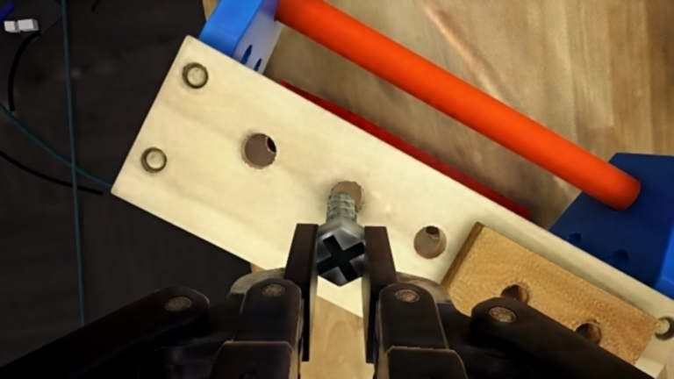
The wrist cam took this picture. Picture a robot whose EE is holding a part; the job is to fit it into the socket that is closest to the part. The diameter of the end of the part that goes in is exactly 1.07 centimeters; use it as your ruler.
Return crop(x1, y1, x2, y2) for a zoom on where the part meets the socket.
crop(280, 150, 380, 250)
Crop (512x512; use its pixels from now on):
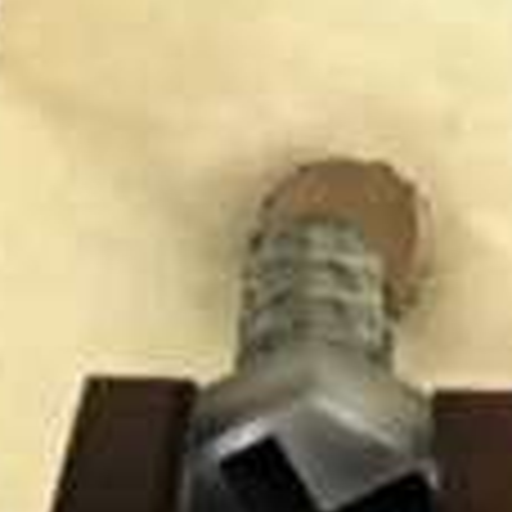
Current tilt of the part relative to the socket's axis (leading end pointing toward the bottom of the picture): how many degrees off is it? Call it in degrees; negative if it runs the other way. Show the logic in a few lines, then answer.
Leading end at (316, 252)
30 mm back along its center line: (313, 406)
If it were straight, that would be at (346, 321)
The difference has a component of 86.1 px toward the bottom of the picture
At about 14.85 px/mm, that's 86.1 / 14.85 = 5.8 mm
Its tail end leans asin(5.8 / 30) = 11° that way, so its leading end points toward the top of the picture
Answer: -11
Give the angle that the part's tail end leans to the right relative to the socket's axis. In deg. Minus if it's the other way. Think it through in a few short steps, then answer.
Leading end at (316, 252)
30 mm back along its center line: (313, 406)
If it were straight, that would be at (346, 321)
The difference has a component of 32.2 px to the left
At about 15.08 px/mm, that's 32.2 / 15.08 = 2.1 mm
Its tail end leans asin(2.1 / 30) = 4° that way, so its leading end points to the right
Answer: -4
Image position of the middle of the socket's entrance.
(344, 246)
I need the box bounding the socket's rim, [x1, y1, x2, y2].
[257, 159, 430, 331]
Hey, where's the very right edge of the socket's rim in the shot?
(431, 245)
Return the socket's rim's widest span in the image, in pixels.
175
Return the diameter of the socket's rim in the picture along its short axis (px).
169
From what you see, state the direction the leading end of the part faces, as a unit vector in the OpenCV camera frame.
[0.02, -0.32, 0.95]
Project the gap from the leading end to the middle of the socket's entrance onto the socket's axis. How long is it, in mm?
Hard to tell when looking along the axis: roughly 1 to 20 mm. A side view would help.
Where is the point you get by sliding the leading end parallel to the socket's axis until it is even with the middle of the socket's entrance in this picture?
(314, 246)
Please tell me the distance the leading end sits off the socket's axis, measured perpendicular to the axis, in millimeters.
2.4
